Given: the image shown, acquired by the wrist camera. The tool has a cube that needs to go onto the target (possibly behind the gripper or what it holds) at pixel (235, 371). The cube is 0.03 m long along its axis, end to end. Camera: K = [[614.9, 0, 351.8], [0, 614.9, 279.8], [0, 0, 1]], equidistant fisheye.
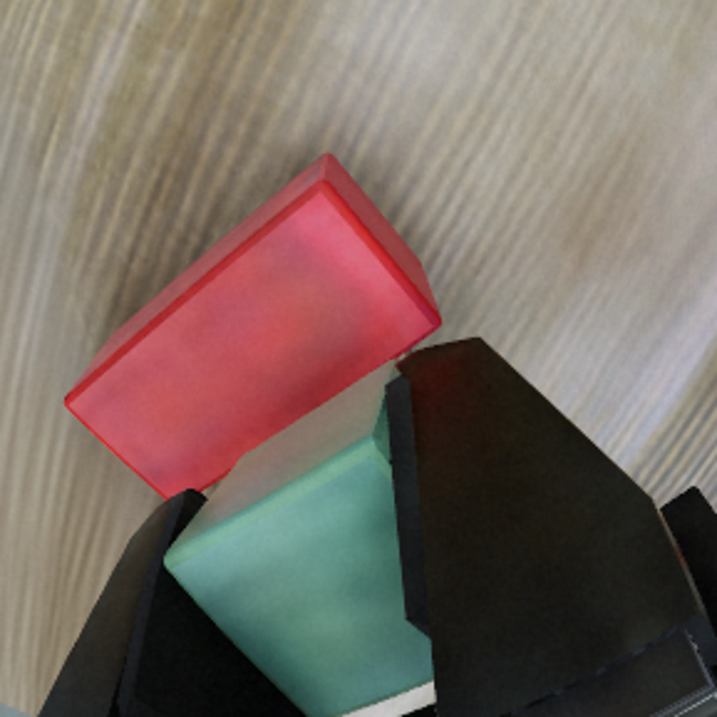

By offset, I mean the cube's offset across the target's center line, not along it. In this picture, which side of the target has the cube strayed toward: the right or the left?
It has strayed toward the right.

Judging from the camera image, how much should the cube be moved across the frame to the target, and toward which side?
22.7 mm toward the left

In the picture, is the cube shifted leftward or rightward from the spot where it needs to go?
It's shifted rightward.

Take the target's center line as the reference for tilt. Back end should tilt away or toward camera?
away

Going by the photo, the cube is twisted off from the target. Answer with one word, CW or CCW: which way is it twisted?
CW

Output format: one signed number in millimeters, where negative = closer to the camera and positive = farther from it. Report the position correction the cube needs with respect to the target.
-9.2

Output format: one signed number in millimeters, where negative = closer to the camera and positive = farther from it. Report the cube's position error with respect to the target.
9.2

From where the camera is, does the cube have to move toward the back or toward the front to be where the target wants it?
front

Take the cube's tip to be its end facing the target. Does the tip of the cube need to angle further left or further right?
Further left
